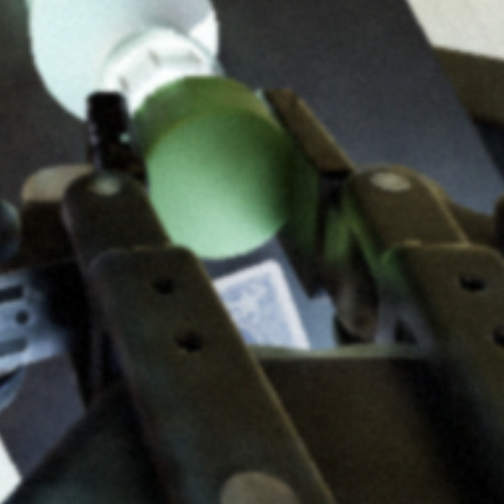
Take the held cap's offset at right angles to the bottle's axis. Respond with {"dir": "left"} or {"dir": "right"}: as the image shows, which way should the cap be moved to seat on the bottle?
{"dir": "left"}
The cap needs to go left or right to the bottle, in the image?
Left
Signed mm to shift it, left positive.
3 mm
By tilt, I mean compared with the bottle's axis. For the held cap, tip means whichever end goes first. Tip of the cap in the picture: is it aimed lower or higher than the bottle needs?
higher
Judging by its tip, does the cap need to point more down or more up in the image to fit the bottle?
down
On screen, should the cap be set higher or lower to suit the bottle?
higher
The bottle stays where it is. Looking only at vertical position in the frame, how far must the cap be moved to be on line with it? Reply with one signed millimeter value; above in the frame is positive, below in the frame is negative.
+4 mm
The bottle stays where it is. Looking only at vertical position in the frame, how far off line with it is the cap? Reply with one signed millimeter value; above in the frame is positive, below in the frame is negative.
-4 mm
